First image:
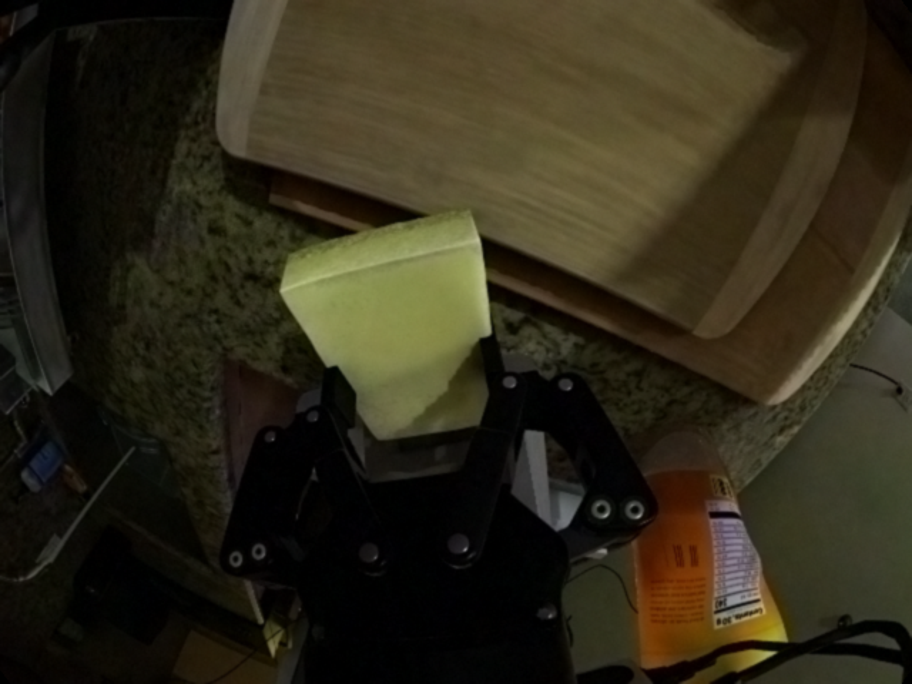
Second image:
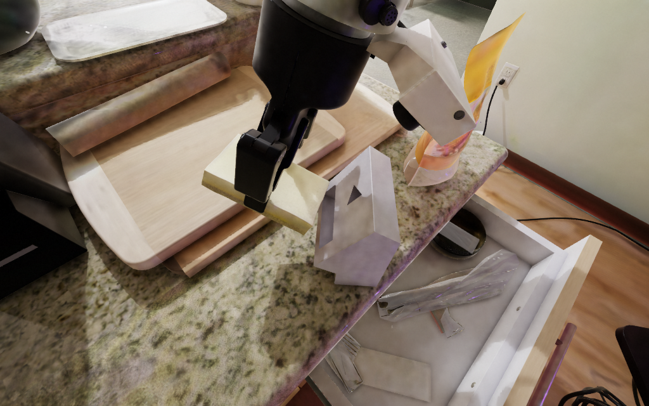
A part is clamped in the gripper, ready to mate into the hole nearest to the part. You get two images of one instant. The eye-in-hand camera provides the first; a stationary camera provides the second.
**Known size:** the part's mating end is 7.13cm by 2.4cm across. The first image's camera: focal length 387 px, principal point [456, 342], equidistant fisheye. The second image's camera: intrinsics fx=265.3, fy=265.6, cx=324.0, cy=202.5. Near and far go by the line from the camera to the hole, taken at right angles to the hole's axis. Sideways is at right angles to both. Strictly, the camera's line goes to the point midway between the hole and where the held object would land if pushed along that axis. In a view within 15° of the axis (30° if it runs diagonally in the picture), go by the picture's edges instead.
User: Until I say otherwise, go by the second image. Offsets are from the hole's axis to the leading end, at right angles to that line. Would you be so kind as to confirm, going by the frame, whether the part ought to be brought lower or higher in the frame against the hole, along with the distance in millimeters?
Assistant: Lower, 3.2 mm

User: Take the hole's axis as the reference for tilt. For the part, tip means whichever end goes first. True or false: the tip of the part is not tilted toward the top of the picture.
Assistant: True

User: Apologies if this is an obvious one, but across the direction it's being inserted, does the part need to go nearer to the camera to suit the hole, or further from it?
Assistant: nearer

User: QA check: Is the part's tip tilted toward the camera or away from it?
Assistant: The tip is tilted 18° toward the camera.

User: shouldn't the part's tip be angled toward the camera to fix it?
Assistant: no
